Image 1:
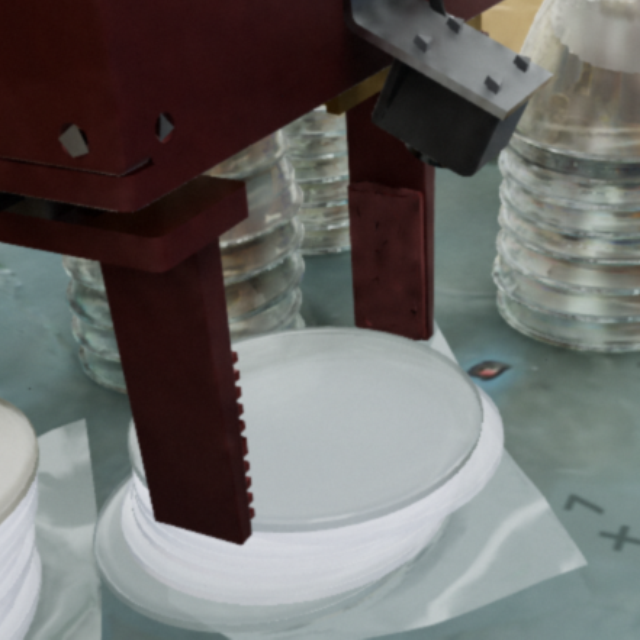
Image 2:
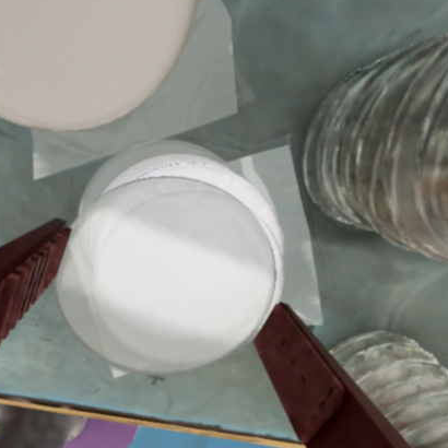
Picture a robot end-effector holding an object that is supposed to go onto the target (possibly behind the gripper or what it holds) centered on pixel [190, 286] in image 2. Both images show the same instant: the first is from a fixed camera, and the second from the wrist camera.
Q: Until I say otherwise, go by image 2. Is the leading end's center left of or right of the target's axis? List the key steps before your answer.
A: Leading end at (167, 285), target at (190, 286)
Gap along the axis ≈ 9.9 mm
Pushed straight on, it lands at (166, 274)
Its miss has a component of 21.9 px left
Scale that way ≈ 2.29 px/mm
Offset = 21.9 / 2.29 = 9.6 mm
Answer: left
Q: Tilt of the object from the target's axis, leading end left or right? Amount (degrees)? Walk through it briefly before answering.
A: Leading end at (167, 285)
10 mm back along its center line: (167, 298)
If it were straight, that would be at (167, 298)
The difference has a component of 0.4 px left
At about 2.74 px/mm, that's 0.4 / 2.74 = 0.1 mm
Its rear end leans asin(0.1 / 10) = 1° that way, so its leading end points right
Answer: right, 1°
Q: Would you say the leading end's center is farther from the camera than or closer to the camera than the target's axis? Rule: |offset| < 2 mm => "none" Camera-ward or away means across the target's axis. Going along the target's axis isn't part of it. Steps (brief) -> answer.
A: Image 2: leading end at (167, 285), target at (190, 286)
Image 1: leading end at (308, 420), target at (338, 430)
Let g be the gap along the axis, d the offset away from image 2's camera, and s the offset to the right in image 2
s ≈ -9.6 mm
In image 2 it looks -2.5 mm out along the axis: 0.47 g + 0.88 d + 0.07 s = -2.5
In image 1 it looks 3.1 mm out along the axis: 0.84 g + 0.01 d + 0.54 s = 3.1
Solving: g = 9.9 mm, d = -7.4 mm
Answer: closer
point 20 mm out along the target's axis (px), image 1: (333, 362)
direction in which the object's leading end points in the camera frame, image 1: [0.00, 0.89, 0.45]
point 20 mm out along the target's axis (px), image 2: (196, 311)
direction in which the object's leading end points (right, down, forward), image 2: [-0.06, -0.31, 0.95]
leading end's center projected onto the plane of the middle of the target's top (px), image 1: (311, 453)
